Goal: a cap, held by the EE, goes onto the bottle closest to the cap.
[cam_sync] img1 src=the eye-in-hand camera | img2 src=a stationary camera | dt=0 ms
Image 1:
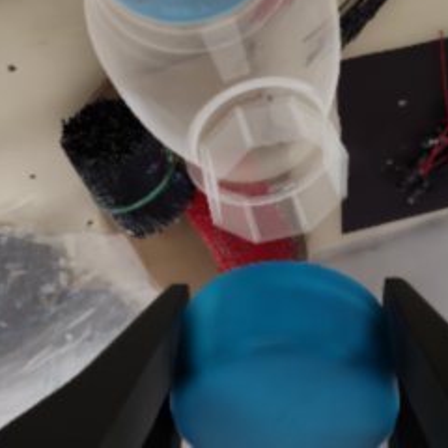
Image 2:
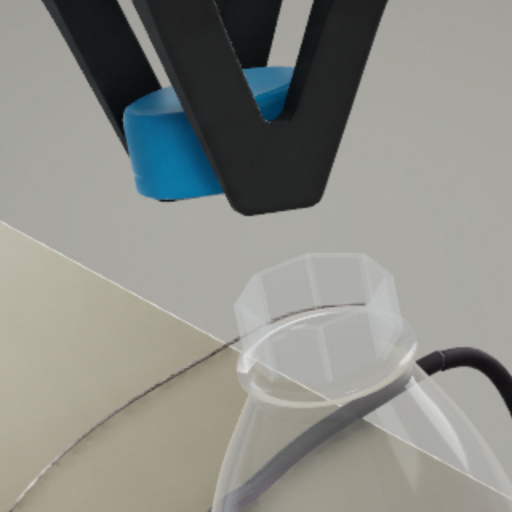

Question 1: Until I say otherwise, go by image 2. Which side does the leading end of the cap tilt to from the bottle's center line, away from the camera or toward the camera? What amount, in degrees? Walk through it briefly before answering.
If it were straight, the cap would be seen about 63° from end-on
It's seen about 79° from end-on
Its tail end leans 79 - 63 = 16° away from the camera, so its leading end points toward the camera
=> Toward, 16 deg
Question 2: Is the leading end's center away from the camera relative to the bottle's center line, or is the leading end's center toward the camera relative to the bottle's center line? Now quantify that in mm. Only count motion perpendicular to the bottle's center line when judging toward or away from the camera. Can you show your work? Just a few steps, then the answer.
Image 2: leading end at [233, 172], bottle at [312, 290]
Image 1: leading end at [283, 334], bottle at [280, 190]
Let g be the gap along the axis, d the offset away from image 2's camera, and s the offset to the right in image 2
s ≈ -9.0 mm
In image 2 it looks 21.9 mm out along the axis: 0.88 g + 0.48 d = 21.9
In image 1 it looks -7.4 mm across the axis (right is positive): -0.83 d + 0.55 s = -7.4
Solving: g = 23.3 mm, d = 3.0 mm
=> Away, 3.0 mm
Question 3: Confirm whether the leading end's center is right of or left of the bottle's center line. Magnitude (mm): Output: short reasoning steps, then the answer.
Leading end at [233, 172], bottle at [312, 290]
Gap along the axis ≈ 23.4 mm
Pushed straight on, it lands at [258, 293]
Its miss has a component of 53.6 px left
Scale that way ≈ 5.93 px/mm
Offset = 53.6 / 5.93 = 9.0 mm
=> Left, 9.0 mm
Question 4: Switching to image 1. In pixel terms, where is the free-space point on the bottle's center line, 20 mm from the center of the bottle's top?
[313, 278]
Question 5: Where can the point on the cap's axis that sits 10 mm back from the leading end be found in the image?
[284, 392]
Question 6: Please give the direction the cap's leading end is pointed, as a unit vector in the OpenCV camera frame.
[0.02, -0.50, 0.87]
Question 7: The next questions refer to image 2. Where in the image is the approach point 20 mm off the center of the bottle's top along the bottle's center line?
[291, 186]
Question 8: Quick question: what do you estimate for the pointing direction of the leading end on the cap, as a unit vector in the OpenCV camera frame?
[0.21, 0.95, 0.22]
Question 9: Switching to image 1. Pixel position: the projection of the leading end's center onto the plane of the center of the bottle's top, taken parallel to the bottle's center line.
[250, 225]
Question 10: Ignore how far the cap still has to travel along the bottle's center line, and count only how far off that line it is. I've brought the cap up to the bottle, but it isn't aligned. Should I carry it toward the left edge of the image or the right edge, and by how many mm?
The right edge, 7.2 mm
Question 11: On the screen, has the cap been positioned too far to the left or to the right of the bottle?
It has been positioned too far to the left.
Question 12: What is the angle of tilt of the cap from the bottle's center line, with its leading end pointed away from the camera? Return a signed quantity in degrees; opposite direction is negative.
8
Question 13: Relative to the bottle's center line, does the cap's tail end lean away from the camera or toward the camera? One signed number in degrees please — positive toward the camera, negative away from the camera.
8
